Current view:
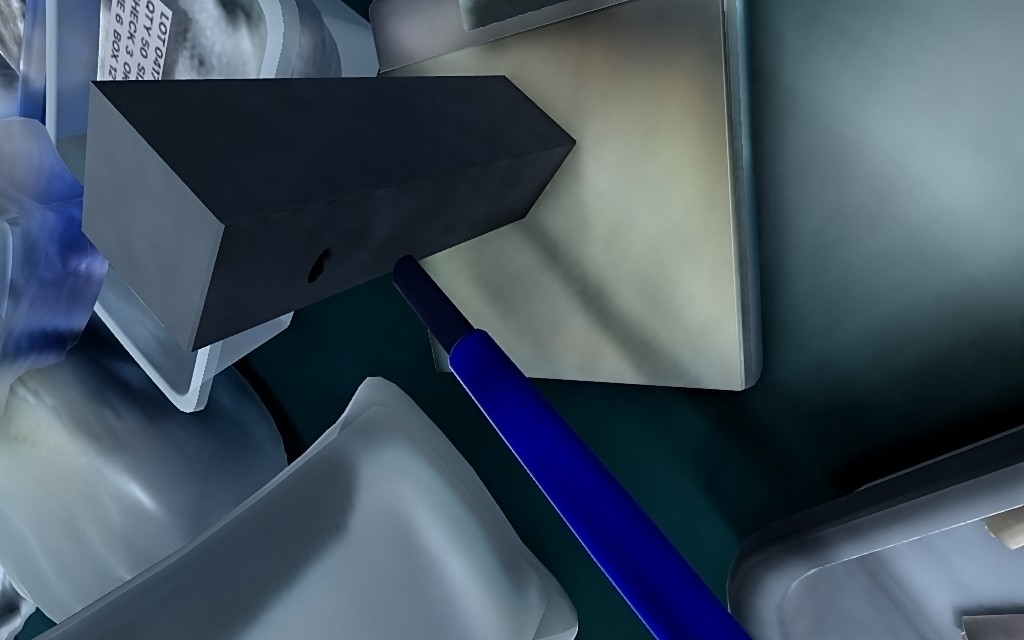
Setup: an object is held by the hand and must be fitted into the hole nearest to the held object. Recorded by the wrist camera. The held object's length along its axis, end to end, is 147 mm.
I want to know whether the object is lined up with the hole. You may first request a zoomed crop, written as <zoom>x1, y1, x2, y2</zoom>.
<zoom>260, 130, 530, 400</zoom>
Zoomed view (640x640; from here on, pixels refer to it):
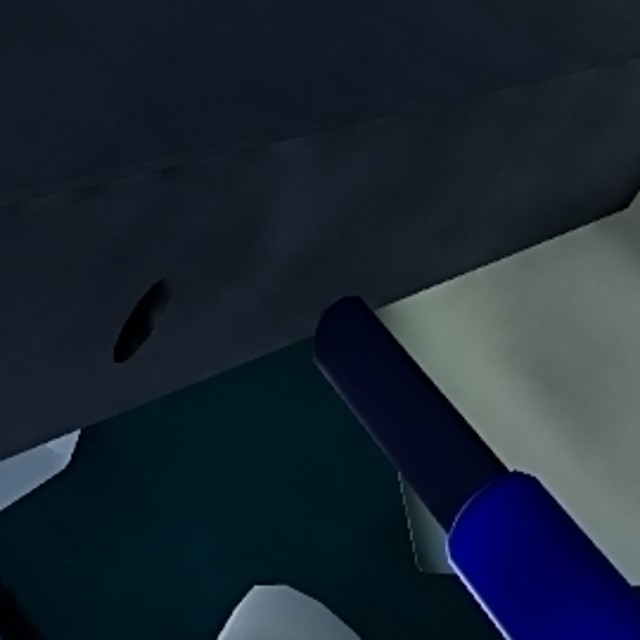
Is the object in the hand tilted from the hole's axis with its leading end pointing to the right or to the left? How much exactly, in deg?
right, 5 degrees
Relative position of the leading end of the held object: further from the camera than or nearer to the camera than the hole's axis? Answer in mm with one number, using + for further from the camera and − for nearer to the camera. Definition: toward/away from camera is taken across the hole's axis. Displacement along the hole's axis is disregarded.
4.4
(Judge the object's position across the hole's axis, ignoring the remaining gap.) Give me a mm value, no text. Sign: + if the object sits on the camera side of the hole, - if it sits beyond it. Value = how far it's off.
-4.4
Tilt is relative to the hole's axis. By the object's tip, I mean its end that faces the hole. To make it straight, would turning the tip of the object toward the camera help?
Yes
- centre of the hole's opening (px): (143, 320)
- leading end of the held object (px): (321, 311)
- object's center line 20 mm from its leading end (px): (483, 509)
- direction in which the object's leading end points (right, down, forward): [-0.63, -0.73, 0.26]
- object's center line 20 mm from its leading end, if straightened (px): (504, 499)
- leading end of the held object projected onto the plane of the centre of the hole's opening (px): (262, 250)
